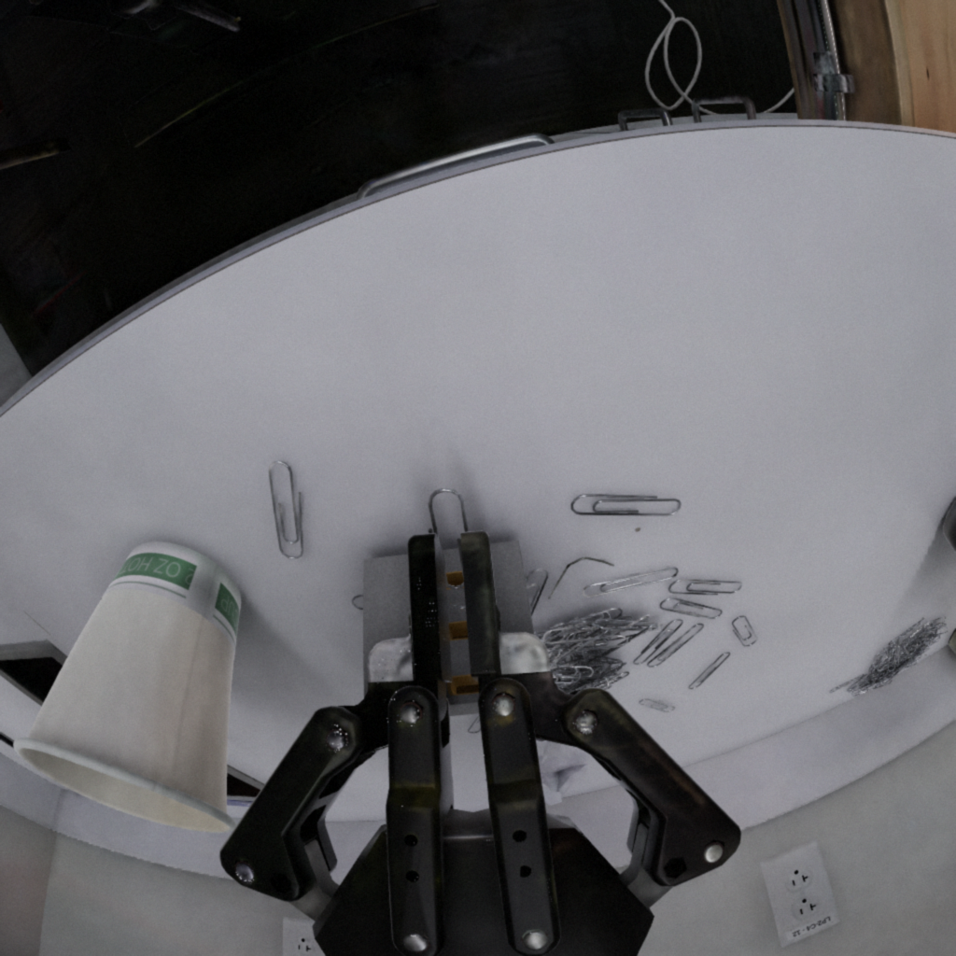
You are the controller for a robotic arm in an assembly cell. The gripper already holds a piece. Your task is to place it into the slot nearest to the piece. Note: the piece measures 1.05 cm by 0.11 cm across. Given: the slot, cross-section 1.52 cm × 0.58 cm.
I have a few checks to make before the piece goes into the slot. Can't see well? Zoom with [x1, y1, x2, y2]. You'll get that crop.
[390, 510, 530, 650]
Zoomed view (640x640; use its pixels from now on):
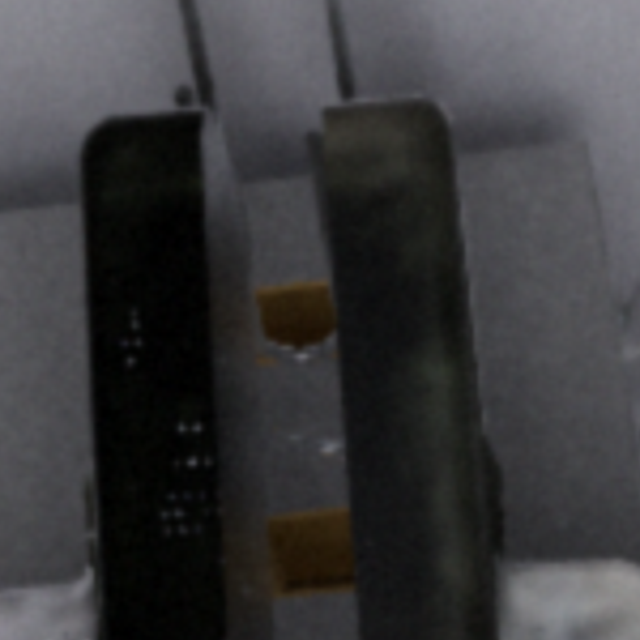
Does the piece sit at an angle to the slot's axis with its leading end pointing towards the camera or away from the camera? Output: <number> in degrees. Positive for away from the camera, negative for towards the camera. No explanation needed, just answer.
-15
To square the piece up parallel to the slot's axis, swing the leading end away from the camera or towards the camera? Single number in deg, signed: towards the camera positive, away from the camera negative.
-15
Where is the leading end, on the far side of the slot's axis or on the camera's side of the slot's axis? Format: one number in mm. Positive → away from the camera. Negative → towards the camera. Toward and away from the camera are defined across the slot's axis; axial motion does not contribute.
3
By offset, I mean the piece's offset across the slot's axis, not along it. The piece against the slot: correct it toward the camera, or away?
toward the camera
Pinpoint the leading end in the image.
[332, 451]
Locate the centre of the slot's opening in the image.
[357, 547]
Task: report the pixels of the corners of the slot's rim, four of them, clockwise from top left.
[252, 523], [456, 498], [465, 571], [258, 595]
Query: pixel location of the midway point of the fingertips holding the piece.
[278, 150]
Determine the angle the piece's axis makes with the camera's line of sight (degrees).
37°
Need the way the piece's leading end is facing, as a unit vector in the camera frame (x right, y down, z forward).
[0.09, 0.78, 0.62]
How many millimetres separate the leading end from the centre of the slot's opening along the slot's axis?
13 mm
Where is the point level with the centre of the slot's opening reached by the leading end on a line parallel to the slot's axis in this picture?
[352, 513]
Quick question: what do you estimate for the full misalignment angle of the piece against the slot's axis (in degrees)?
15°
